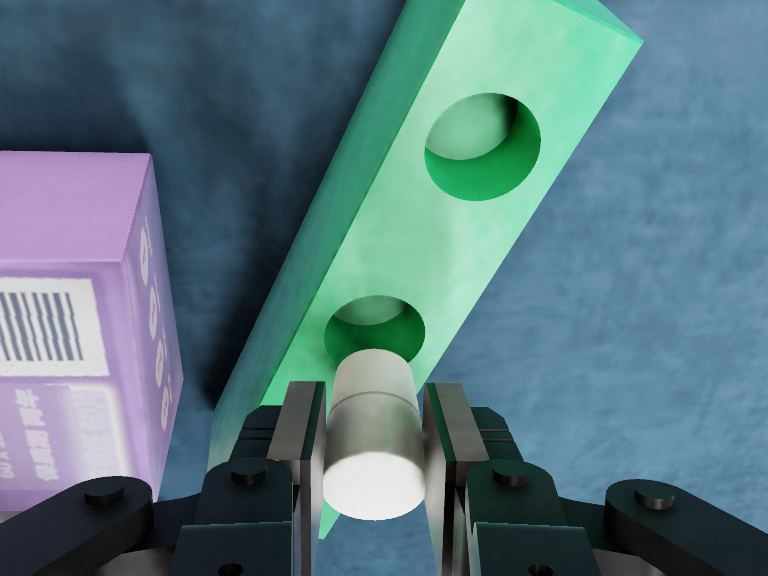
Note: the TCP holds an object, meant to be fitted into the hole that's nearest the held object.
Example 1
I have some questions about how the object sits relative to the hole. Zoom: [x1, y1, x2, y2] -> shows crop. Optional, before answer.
[210, 240, 540, 570]
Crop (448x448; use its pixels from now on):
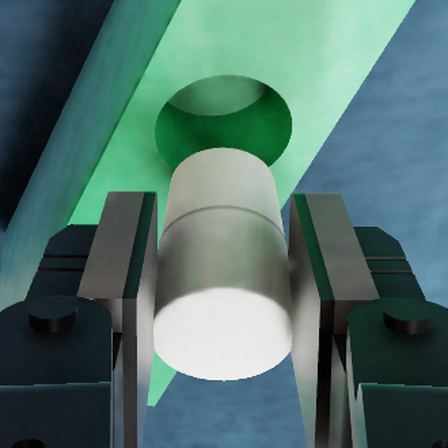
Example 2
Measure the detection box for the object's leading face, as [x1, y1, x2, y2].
[170, 145, 274, 221]
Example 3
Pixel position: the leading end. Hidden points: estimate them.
(222, 184)
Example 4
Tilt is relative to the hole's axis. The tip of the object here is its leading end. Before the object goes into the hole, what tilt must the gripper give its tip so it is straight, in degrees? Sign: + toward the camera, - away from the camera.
-2°
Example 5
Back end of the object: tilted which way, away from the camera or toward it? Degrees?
Away from the camera, 2°
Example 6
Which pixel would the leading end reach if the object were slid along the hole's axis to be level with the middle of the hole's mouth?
(220, 169)
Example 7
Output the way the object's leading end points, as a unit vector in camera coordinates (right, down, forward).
[-0.01, -0.62, 0.79]
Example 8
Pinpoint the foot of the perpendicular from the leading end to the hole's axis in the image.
(226, 145)
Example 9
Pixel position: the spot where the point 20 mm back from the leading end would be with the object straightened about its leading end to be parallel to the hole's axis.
(235, 276)
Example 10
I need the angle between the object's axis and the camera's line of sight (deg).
45
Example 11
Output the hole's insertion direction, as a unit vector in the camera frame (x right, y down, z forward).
[-0.10, -0.58, 0.81]
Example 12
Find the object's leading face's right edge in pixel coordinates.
(275, 180)
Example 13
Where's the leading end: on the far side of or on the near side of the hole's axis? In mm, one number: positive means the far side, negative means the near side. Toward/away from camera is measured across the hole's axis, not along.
+8.0
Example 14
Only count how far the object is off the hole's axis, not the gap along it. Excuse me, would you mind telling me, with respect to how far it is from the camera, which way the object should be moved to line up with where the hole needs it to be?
Nearer the camera
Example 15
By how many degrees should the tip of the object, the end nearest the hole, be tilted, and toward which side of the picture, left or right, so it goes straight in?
5° to the left
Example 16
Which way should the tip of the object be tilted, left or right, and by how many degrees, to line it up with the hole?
Left, 5 degrees
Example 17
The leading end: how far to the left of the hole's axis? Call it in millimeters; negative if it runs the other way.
+1.4
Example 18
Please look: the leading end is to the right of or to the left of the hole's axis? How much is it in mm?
1.4 mm left
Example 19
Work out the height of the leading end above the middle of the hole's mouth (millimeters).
3.6
